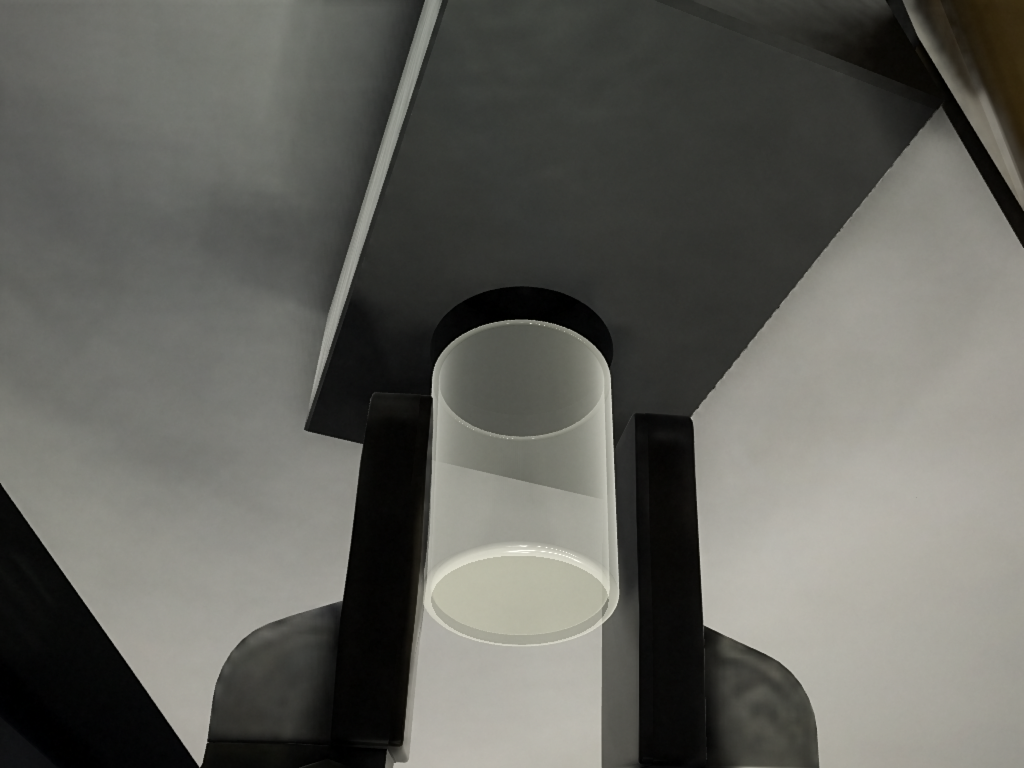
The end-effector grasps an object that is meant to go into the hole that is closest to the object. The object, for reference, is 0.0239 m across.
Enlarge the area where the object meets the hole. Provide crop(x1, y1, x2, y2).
crop(250, 230, 730, 710)
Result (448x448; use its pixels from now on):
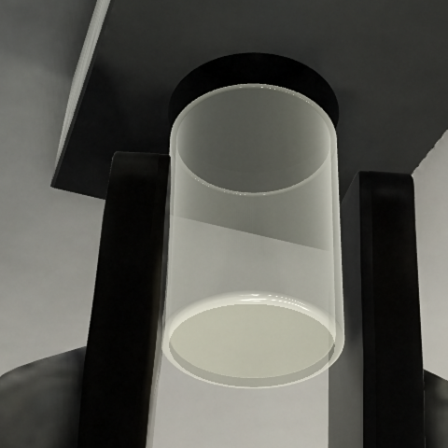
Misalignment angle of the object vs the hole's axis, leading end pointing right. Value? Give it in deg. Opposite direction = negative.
0.1
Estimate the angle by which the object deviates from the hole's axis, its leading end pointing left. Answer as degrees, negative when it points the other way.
-0.1
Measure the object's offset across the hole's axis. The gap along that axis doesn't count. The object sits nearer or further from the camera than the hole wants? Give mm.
Further, 2.3 mm.
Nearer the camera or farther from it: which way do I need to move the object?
Nearer the camera.
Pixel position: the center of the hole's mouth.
(253, 117)
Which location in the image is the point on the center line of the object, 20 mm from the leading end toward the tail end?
(253, 256)
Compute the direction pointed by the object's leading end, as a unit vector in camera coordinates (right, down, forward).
[0.01, -0.73, 0.68]
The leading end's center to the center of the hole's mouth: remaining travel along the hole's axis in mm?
2.9 mm
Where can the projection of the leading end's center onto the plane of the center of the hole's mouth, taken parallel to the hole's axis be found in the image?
(253, 128)
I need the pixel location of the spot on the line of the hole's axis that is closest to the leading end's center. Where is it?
(253, 131)
